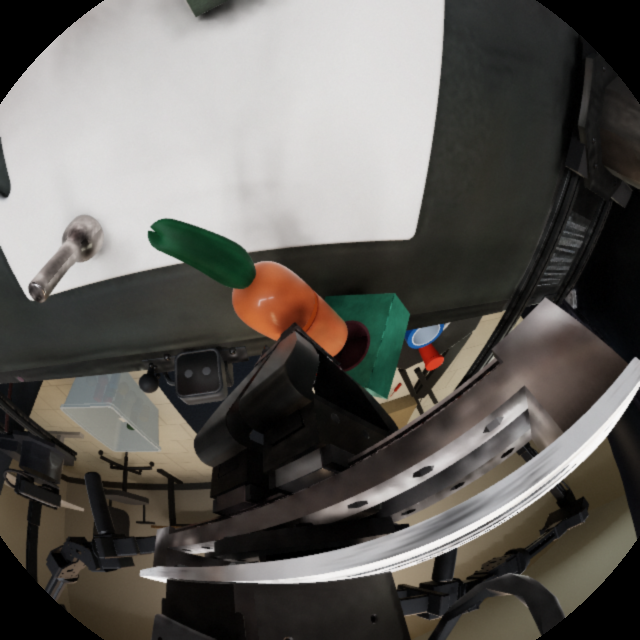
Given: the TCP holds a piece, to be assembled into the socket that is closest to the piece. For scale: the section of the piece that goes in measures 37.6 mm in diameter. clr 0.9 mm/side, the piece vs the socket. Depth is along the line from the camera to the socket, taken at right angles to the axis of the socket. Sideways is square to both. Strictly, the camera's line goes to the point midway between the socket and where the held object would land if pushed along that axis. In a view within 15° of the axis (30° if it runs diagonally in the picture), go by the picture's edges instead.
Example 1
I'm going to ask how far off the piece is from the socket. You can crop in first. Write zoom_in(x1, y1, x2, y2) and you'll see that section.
zoom_in(150, 190, 420, 460)
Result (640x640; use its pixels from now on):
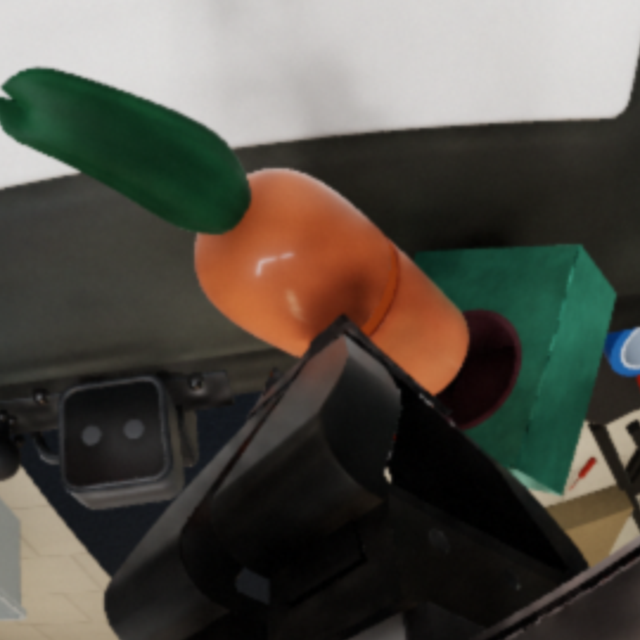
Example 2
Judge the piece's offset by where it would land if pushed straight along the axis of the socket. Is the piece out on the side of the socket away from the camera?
Yes
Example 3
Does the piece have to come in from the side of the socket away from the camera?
Yes
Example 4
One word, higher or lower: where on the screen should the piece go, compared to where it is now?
higher
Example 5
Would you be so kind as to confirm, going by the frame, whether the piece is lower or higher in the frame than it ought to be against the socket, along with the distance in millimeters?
Lower, 2.8 mm
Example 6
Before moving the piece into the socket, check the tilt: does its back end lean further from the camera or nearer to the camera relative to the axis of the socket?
nearer
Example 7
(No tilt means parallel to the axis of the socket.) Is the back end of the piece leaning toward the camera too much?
Yes
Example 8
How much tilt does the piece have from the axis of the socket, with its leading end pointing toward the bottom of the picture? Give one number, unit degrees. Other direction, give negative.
-1.1
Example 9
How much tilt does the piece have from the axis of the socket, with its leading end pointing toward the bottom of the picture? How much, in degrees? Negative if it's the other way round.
-1.1
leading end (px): (418, 349)
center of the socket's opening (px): (460, 369)
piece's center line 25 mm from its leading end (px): (368, 314)
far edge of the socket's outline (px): (425, 343)
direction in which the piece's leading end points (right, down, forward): [0.56, 0.42, 0.71]
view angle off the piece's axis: 41.1°
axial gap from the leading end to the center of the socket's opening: 17.8 mm
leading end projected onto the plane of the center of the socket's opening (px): (451, 372)
